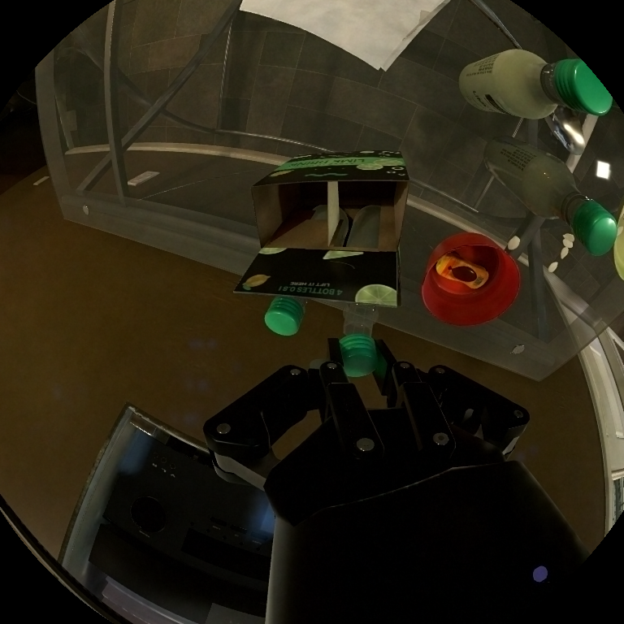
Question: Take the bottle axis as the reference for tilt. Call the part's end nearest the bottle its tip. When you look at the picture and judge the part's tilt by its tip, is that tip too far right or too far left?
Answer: The tip is too far left.
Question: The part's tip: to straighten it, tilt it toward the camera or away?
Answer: Toward, by 4°.
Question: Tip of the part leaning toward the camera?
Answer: No
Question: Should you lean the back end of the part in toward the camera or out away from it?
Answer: away
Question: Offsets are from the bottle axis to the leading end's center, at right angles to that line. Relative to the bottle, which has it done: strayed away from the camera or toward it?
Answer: away
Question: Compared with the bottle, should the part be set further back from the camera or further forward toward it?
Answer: Further forward
